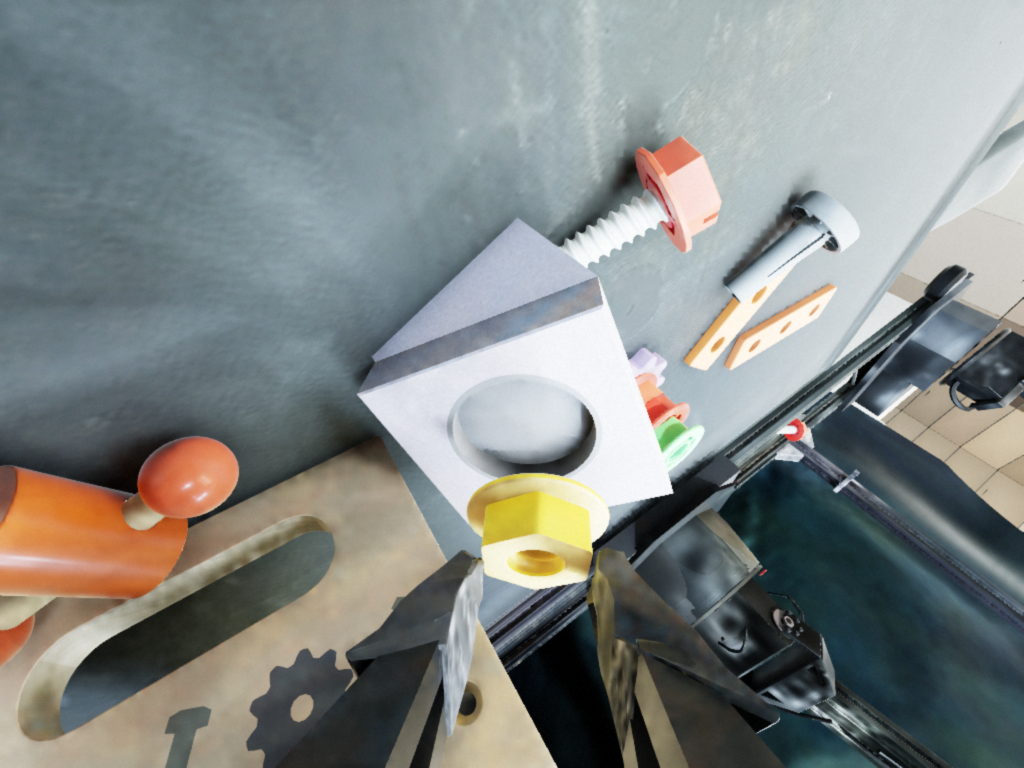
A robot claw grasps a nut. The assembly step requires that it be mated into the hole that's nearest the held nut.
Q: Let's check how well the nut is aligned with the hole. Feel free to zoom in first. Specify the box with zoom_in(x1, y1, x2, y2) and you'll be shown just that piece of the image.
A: zoom_in(410, 290, 720, 600)
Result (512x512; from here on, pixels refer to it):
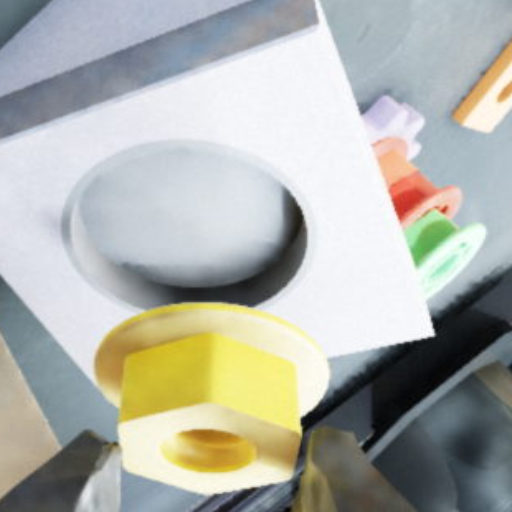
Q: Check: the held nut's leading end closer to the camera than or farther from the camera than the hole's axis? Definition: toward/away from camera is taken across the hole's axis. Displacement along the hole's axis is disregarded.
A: farther
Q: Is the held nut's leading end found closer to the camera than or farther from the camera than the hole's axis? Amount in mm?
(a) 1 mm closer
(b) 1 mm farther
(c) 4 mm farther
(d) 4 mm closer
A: c
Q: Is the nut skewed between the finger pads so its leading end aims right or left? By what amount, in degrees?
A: left, 0.3 deg
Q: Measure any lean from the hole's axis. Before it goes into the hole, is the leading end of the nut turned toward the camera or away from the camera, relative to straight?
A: toward
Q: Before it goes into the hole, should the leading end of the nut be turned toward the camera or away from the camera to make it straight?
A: away
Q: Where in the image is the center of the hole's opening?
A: [187, 241]
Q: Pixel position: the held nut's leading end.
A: [210, 368]
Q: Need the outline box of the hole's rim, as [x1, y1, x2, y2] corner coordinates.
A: [70, 148, 307, 318]
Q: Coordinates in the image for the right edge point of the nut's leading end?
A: [327, 376]
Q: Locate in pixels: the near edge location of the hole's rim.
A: [191, 147]
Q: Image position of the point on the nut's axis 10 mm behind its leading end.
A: [208, 433]
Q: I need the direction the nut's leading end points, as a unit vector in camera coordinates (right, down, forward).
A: [0.07, -0.67, 0.74]
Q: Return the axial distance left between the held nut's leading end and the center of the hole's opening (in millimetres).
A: 22 mm
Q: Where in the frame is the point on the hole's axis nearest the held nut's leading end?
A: [179, 349]
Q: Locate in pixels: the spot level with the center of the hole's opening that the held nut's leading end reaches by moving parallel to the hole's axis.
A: [213, 260]
